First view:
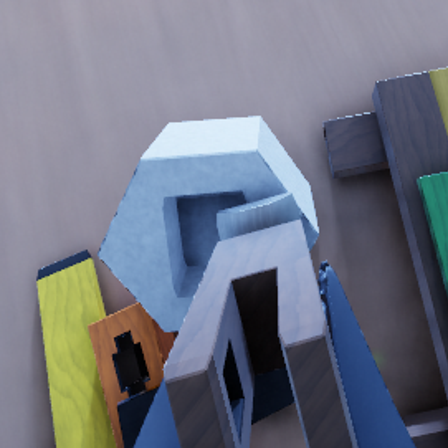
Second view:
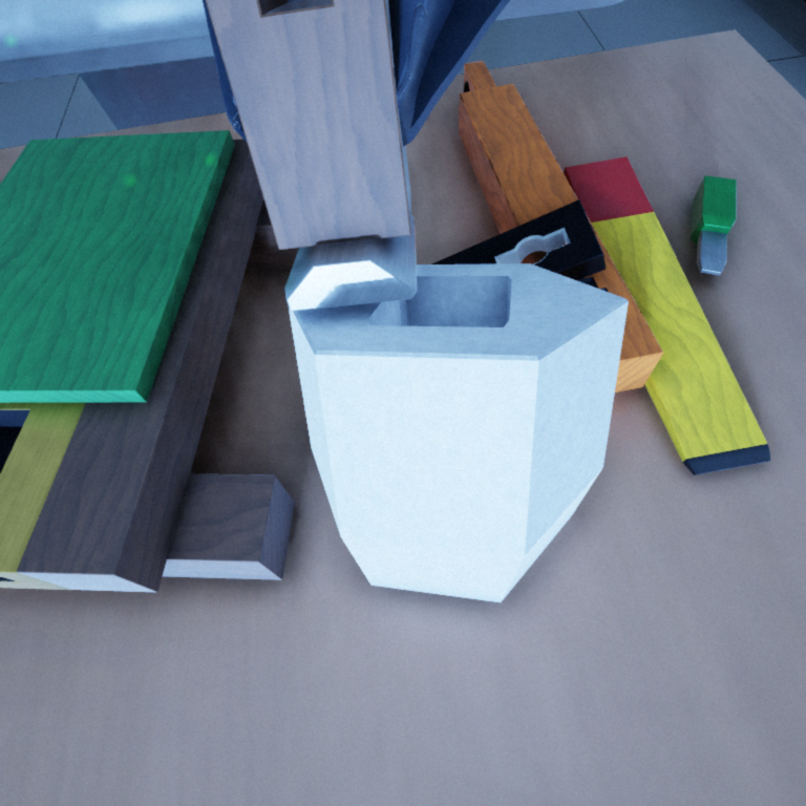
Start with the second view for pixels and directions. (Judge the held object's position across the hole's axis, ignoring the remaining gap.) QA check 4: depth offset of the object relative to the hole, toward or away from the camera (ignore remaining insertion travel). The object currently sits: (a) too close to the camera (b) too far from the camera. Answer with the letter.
b
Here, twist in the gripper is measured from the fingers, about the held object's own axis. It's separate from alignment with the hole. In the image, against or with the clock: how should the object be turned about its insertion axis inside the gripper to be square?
with the clock
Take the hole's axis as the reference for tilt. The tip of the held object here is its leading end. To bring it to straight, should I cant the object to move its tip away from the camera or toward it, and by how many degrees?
Tip toward the camera, 13.9°
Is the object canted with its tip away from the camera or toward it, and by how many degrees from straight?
Tip away from the camera, 13.9°
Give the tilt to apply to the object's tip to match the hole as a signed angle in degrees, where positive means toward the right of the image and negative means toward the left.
-3.9°
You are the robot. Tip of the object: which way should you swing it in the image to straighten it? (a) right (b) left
b
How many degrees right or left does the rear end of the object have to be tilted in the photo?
3.9° right.
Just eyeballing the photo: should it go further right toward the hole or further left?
It should go further right.
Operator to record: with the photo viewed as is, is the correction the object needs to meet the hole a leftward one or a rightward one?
Rightward
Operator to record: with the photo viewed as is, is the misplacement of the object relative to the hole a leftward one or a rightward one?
Leftward
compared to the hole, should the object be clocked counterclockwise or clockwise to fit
clockwise
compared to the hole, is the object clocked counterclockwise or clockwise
counterclockwise
